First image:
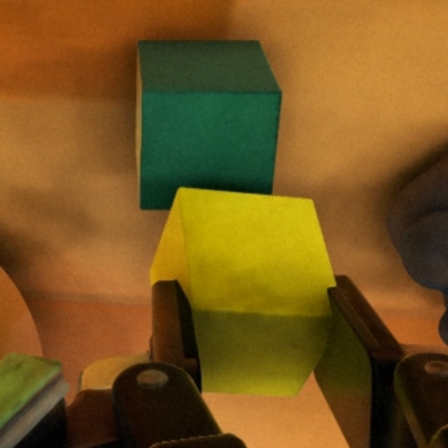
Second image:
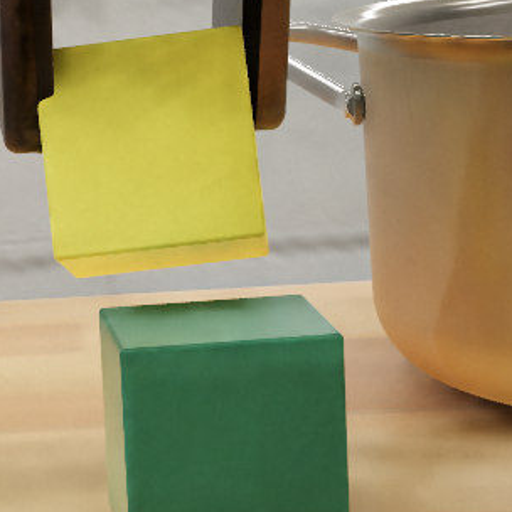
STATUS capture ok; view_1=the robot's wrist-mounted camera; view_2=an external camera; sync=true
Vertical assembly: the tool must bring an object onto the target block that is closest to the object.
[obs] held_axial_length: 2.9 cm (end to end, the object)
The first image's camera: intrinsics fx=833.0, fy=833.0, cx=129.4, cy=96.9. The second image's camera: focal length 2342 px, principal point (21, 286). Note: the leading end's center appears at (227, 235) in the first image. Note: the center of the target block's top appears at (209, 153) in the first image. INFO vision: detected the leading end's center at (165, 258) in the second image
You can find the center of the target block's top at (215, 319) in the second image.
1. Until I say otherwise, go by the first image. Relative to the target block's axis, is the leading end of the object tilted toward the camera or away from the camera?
toward
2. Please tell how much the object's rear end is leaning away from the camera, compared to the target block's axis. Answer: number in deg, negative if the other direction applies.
+16
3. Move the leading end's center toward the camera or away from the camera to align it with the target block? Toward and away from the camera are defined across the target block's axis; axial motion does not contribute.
toward
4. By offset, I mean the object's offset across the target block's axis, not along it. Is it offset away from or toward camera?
Away
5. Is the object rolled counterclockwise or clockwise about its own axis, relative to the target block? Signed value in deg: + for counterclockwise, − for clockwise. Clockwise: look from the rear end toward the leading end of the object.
-10
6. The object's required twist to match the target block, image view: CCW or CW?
CCW
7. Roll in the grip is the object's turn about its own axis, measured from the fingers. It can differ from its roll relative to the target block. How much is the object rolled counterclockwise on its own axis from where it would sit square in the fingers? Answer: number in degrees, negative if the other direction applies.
-10
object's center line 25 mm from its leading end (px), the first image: (245, 337)
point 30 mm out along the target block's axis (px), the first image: (227, 235)
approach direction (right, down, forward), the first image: [-0.03, -0.44, 0.90]
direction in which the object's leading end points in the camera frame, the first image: [-0.05, -0.67, 0.74]
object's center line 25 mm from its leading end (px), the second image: (146, 85)
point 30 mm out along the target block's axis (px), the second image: (206, 98)
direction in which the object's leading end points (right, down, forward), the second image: [0.10, 0.99, -0.10]
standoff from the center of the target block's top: 5.8 mm
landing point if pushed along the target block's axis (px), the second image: (167, 298)
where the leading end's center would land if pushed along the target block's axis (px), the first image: (224, 220)
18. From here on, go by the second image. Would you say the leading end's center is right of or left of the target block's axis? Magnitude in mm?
left, 6.5 mm
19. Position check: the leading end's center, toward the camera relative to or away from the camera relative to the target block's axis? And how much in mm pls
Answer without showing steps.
away, 16.4 mm
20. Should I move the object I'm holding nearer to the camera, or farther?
I should move it nearer.
